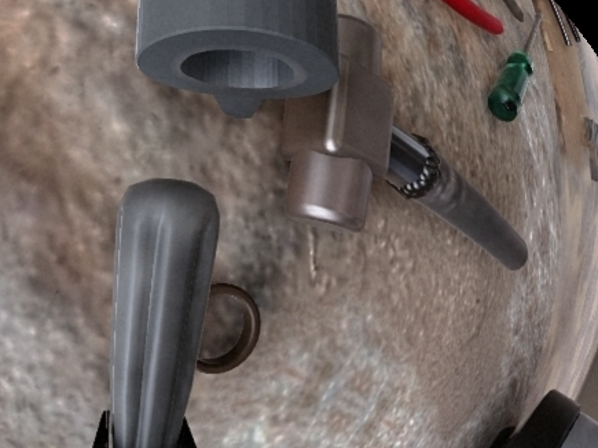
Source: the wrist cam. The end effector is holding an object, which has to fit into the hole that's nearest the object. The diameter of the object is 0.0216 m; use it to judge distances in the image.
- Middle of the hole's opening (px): [237, 71]
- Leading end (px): [172, 181]
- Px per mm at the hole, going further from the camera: 1.5
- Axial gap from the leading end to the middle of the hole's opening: 27.9 mm
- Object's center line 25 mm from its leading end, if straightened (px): [166, 296]
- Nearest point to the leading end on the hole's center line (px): [232, 187]
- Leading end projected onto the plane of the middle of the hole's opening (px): [177, 58]

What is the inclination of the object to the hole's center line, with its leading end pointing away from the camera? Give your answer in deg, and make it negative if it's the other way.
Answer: 3

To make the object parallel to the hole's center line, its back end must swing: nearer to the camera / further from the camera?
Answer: Further

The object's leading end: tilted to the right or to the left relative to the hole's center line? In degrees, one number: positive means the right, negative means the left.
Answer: 3

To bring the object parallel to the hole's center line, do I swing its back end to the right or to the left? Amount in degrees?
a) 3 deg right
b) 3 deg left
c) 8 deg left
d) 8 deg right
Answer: a

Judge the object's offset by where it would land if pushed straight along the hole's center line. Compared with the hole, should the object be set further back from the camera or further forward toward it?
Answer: Further back
